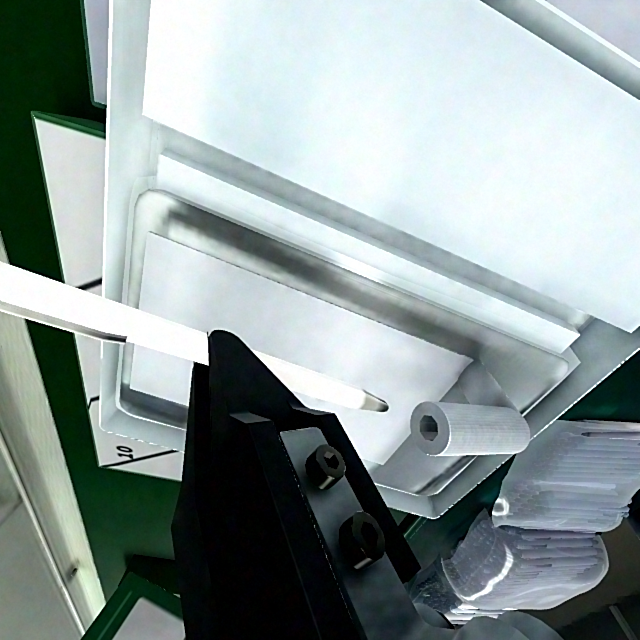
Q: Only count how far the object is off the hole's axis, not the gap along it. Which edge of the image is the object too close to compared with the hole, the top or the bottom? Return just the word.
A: top

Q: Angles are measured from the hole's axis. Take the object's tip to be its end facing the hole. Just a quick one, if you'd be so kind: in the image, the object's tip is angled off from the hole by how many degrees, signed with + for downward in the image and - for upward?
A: +10°

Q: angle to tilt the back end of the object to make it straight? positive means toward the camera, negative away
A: -6°

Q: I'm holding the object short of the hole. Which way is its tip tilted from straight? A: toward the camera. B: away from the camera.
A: B
